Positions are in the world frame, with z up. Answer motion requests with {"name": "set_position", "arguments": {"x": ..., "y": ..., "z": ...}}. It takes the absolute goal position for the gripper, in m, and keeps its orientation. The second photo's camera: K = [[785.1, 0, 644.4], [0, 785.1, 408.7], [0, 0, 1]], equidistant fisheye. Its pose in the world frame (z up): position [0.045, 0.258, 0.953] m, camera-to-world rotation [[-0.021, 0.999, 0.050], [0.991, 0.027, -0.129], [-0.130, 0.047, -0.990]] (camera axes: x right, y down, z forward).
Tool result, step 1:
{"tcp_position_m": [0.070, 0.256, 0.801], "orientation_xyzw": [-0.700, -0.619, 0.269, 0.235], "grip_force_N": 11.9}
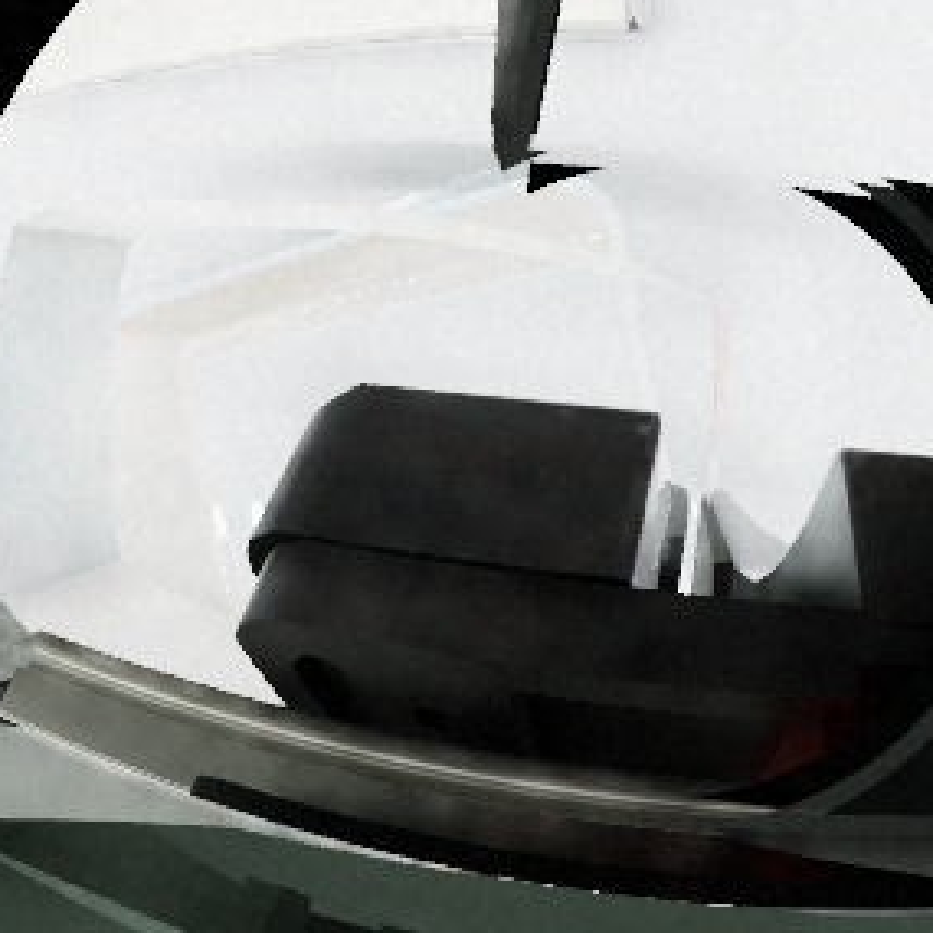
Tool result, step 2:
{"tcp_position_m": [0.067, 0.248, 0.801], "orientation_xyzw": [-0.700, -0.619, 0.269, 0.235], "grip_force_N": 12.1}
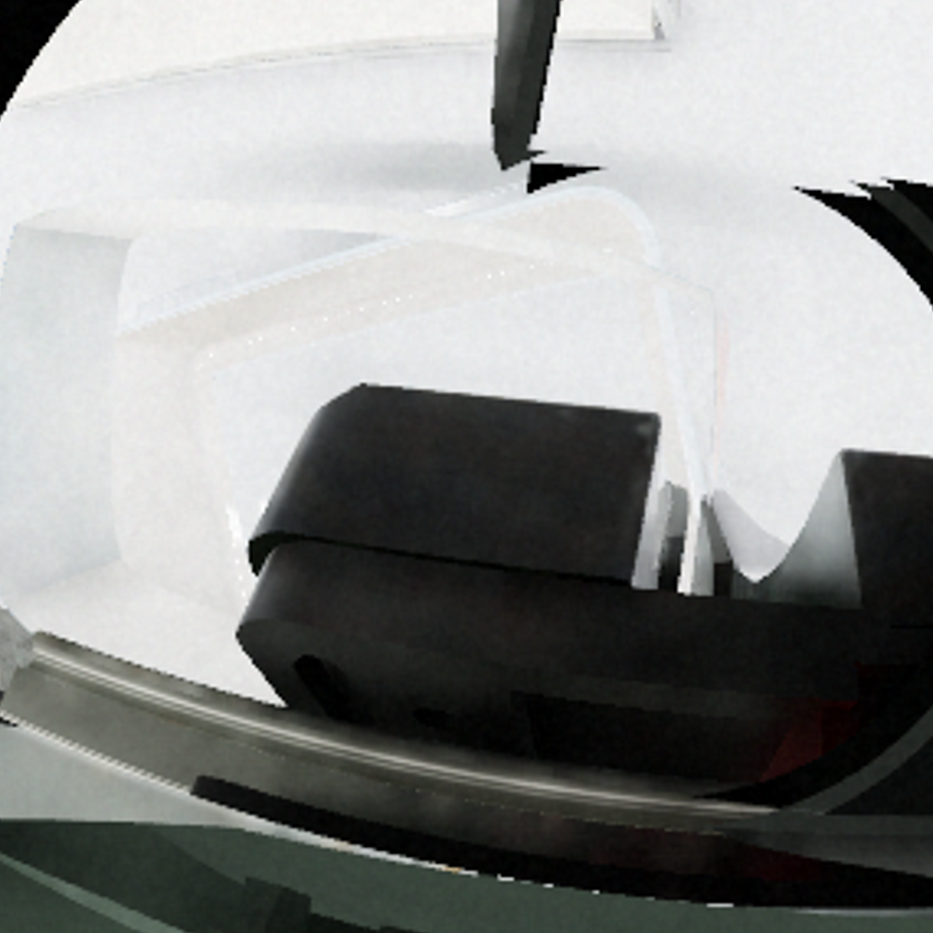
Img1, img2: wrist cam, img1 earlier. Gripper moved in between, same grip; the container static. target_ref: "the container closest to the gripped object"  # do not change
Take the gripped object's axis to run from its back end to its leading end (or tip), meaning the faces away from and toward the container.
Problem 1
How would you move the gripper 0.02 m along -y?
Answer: {"name": "set_position", "arguments": {"x": 0.067, "y": 0.228, "z": 0.801}}

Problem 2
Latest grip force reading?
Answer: 12.1 N

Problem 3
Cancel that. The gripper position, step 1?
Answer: [0.070, 0.256, 0.801]
